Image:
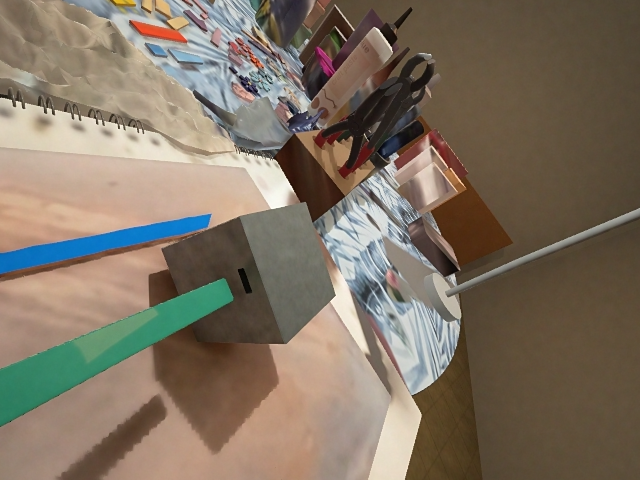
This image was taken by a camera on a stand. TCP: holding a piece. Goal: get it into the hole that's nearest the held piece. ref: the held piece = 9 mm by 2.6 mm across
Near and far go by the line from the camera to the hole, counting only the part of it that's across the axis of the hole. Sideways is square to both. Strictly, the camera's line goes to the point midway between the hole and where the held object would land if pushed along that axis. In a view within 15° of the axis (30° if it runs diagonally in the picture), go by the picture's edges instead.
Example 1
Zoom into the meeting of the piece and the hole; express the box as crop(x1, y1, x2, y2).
crop(160, 220, 300, 360)
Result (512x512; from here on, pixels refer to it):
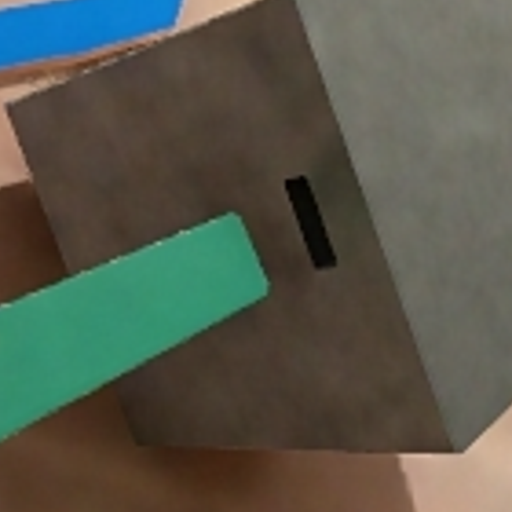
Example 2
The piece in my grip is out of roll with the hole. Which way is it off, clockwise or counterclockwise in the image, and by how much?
Counterclockwise, by 11°.
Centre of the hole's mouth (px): (310, 223)
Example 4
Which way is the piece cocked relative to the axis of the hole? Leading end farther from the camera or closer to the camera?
Farther
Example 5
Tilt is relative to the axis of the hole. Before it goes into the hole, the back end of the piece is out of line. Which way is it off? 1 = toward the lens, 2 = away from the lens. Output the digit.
1
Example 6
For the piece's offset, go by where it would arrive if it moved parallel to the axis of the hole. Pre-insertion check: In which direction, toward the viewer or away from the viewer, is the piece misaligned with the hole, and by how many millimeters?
Away from the viewer, 2.5 mm
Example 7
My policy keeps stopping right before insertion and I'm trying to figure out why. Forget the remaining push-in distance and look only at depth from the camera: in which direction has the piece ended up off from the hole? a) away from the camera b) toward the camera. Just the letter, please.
a
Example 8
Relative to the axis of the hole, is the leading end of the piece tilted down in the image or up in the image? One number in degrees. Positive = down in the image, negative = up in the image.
+1
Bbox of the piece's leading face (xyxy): [220, 209, 277, 299]
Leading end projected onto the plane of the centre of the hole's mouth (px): (297, 229)
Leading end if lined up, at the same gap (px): (262, 248)
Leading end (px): (249, 254)
